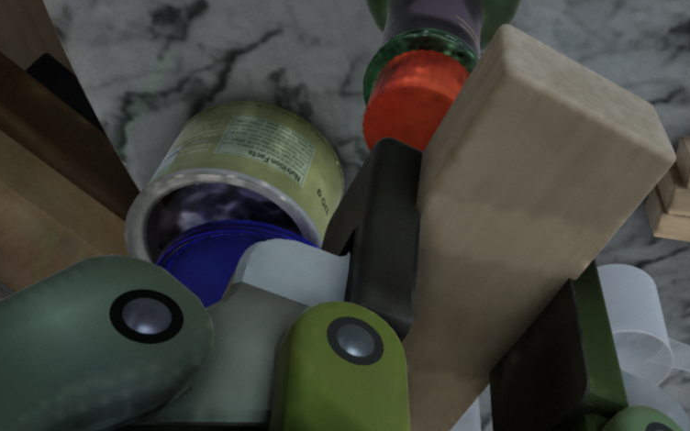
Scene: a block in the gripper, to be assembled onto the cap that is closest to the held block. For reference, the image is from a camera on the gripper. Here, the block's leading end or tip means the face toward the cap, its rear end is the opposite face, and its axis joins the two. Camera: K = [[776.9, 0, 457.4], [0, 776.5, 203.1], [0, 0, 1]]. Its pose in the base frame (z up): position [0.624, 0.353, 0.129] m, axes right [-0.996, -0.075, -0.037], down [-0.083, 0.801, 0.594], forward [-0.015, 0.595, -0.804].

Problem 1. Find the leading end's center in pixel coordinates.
[448, 252]
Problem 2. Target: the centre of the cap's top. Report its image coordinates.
[418, 134]
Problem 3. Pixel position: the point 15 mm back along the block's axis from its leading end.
[447, 317]
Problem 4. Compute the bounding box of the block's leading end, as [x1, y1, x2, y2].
[286, 18, 656, 415]
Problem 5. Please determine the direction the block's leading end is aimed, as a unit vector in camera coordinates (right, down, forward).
[0.00, -0.57, 0.82]
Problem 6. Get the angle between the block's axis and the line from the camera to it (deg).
38°
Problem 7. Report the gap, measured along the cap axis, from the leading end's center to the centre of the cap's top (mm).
39.6 mm
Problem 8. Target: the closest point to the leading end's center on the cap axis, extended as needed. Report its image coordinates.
[398, 263]
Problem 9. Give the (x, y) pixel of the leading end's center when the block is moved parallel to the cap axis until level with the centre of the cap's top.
[457, 124]
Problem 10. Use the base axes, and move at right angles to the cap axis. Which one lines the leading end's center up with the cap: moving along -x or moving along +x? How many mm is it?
+x, 7.9 mm
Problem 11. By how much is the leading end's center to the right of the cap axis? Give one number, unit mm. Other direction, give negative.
7.7
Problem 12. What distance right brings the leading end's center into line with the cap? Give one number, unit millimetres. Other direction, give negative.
-7.7
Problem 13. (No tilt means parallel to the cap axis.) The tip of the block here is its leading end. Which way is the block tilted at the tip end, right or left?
Left
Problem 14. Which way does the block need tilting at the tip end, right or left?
Right
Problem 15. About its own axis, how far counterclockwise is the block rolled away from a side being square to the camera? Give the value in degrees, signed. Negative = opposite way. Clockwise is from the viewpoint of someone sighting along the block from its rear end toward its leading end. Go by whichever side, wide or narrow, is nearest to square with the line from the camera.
-28
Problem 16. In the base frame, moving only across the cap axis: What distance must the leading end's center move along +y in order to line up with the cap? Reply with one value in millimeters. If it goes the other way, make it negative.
3.2
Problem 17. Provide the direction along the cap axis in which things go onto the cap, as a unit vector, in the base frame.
[0.00, 0.00, -1.00]
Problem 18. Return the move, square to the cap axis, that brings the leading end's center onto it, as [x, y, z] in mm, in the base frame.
[7.9, 3.2, 0.0]
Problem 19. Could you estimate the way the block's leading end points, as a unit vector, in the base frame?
[0.04, 0.04, -1.00]
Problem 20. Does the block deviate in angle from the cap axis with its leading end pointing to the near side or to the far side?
Far side
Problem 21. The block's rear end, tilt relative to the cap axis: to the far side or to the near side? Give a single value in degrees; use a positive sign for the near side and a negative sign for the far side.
2
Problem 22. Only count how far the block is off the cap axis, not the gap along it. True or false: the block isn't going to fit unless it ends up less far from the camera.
False
